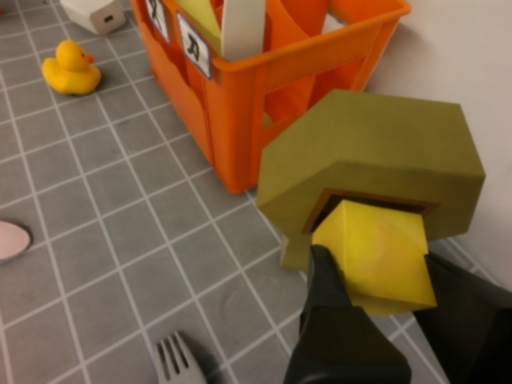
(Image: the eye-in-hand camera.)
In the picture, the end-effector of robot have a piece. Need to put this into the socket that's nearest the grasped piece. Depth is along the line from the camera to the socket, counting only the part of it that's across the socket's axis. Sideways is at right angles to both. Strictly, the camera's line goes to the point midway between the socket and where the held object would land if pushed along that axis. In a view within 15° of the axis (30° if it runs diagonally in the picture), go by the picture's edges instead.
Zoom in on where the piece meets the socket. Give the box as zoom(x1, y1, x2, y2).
zoom(260, 100, 490, 330)
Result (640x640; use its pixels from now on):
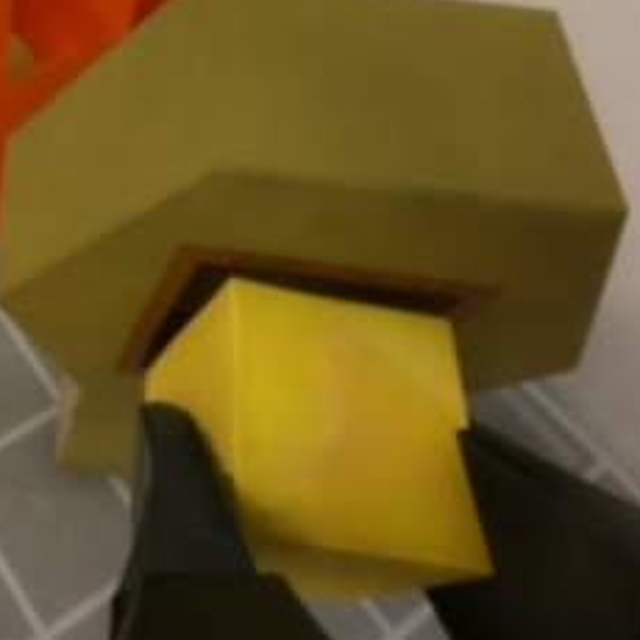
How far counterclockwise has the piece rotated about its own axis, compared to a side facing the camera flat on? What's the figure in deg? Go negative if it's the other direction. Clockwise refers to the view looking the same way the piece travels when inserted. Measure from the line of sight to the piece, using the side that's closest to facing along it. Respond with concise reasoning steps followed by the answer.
Across its leading end, its midline runs from (181, 325) to (382, 362)
Square to the camera, that would run from (174, 348) to (403, 338)
So it's rolled about 30° clockwise
Answer: -30
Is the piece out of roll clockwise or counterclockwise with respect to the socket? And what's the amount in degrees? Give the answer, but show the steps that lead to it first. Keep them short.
Across its leading end, its midline runs from (181, 325) to (382, 362)
Matched to the socket, that would run from (177, 330) to (389, 357)
So it's rolled about 7° clockwise
Answer: clockwise, 7°
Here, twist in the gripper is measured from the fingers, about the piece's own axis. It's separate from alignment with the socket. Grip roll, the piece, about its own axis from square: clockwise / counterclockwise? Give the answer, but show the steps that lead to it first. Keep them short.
Across its leading end, its midline runs from (181, 325) to (382, 362)
Square in the fingers, that would run from (176, 332) to (391, 355)
So it's rolled about 9° clockwise
Answer: clockwise
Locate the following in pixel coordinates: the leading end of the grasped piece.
(283, 344)
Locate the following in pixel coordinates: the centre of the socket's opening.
(281, 335)
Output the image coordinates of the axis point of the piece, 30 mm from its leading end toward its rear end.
(301, 537)
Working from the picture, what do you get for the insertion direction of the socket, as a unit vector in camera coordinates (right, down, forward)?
[0.11, -0.86, 0.50]
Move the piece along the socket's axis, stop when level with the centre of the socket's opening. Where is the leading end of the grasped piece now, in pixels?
(282, 329)
